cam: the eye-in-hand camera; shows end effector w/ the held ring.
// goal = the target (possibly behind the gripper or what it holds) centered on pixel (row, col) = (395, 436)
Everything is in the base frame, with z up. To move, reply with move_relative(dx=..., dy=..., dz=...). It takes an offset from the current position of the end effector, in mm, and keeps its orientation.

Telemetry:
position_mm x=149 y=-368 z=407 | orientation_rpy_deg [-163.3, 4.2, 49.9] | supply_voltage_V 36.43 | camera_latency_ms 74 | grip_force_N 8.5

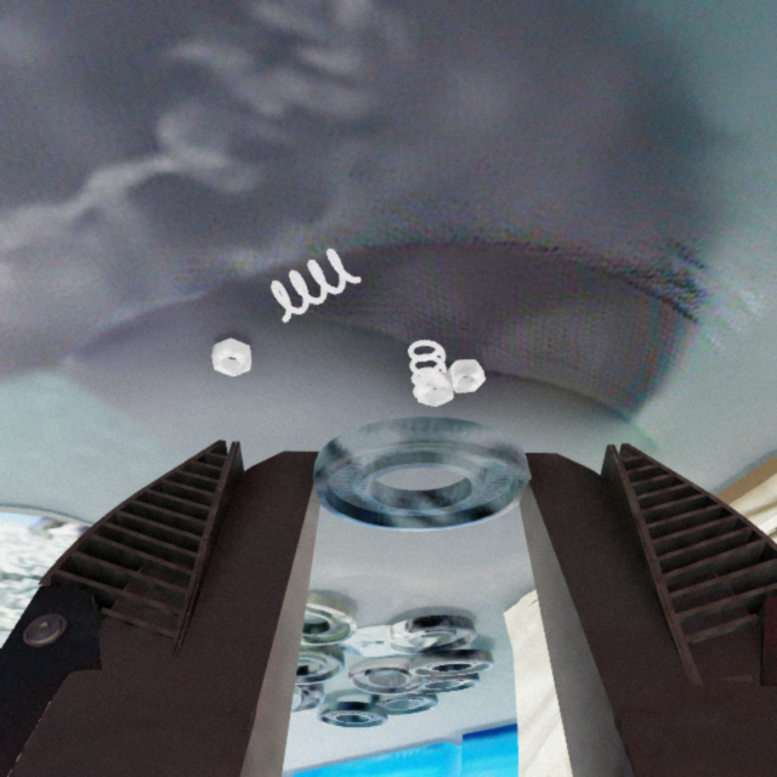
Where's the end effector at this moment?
x=149 y=-368 z=407
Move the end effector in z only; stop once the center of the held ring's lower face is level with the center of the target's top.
move_relative(dx=0, dy=0, dz=-23)
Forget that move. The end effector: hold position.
move_relative(dx=0, dy=0, dz=0)
